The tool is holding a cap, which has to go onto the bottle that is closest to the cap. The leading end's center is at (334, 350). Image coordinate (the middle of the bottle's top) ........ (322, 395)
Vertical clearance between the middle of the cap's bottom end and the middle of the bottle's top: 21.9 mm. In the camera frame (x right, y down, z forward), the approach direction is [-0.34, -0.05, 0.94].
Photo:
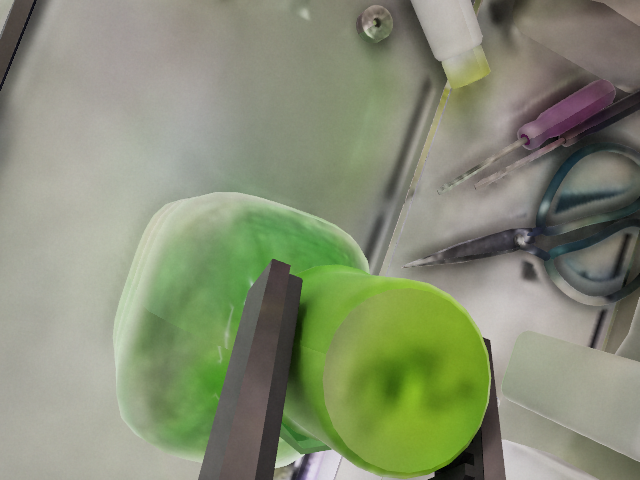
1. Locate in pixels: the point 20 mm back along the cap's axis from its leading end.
(372, 358)
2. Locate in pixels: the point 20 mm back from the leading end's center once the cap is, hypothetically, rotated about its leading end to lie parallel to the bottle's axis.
(372, 374)
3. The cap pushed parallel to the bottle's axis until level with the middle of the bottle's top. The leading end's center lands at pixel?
(302, 331)
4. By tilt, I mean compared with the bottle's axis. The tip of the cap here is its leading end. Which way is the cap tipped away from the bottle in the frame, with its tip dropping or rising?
dropping
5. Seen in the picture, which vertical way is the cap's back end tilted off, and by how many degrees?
Up, 8°
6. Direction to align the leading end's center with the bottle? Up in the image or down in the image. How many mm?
16.7 mm down
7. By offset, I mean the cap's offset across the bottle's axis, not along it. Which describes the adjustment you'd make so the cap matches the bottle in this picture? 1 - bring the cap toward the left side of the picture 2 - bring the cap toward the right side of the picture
2
